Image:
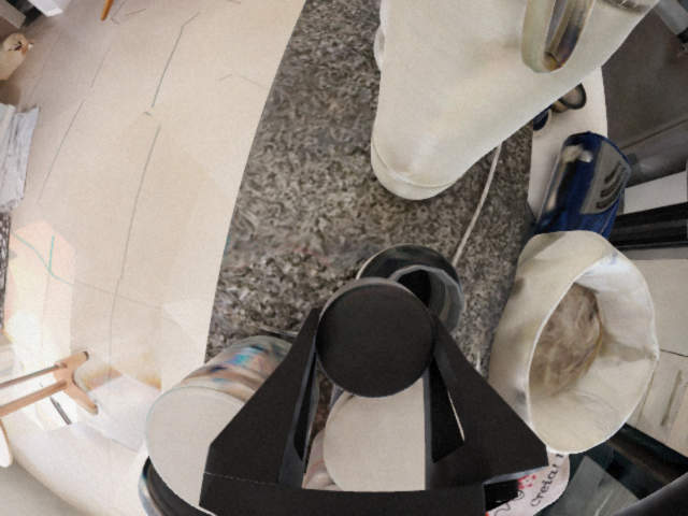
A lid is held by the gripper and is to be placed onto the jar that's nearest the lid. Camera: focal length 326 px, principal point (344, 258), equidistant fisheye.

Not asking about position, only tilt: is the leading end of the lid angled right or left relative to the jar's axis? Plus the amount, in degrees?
left, 1°
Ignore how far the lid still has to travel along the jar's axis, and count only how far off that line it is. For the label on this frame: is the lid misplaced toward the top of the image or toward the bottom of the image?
Bottom
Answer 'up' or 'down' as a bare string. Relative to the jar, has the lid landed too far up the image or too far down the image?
down
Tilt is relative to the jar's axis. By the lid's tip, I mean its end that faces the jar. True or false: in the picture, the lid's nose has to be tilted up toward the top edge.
False
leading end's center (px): (372, 330)
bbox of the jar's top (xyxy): [380, 266, 463, 350]
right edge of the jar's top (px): (463, 307)
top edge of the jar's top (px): (424, 265)
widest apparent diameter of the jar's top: 85 px
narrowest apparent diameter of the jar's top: 80 px
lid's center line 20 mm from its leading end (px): (377, 345)
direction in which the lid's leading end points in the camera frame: [0.00, -0.07, 1.00]
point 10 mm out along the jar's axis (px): (428, 311)
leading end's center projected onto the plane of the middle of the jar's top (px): (370, 325)
